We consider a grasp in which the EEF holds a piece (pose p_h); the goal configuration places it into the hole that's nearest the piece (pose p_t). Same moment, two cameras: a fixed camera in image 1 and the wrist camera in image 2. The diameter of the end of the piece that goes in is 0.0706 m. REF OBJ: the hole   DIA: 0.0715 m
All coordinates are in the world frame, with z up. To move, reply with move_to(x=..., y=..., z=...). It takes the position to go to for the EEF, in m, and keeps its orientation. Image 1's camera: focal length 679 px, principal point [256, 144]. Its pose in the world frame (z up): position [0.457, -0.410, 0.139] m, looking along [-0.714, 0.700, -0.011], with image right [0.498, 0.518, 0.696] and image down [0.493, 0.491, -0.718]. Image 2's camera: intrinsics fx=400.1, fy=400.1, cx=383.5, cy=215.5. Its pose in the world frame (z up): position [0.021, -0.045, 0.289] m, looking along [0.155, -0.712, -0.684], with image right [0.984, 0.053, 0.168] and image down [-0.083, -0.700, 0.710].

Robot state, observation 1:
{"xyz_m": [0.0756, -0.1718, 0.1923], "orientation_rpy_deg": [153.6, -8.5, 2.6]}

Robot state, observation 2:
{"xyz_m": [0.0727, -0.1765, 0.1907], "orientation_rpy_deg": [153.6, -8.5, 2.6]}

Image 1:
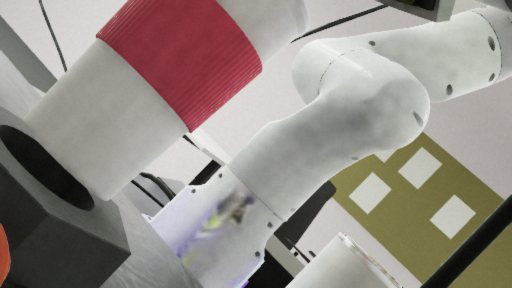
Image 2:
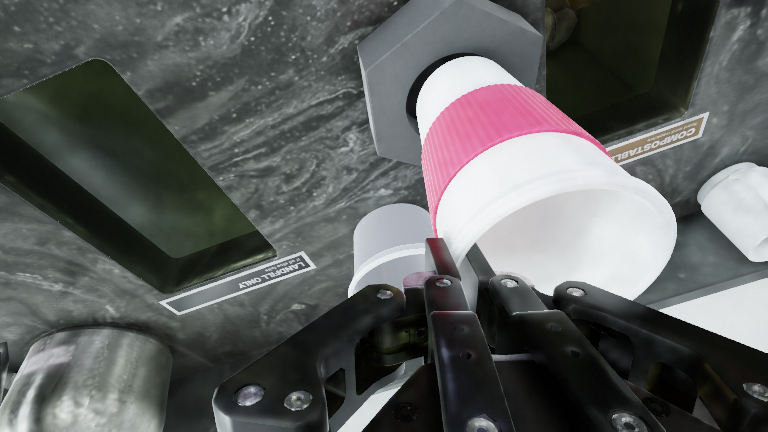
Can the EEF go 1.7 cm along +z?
move_to(x=0.0727, y=-0.1765, z=0.2077)

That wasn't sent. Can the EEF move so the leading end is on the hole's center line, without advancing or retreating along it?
move_to(x=0.0692, y=-0.1794, z=0.1907)
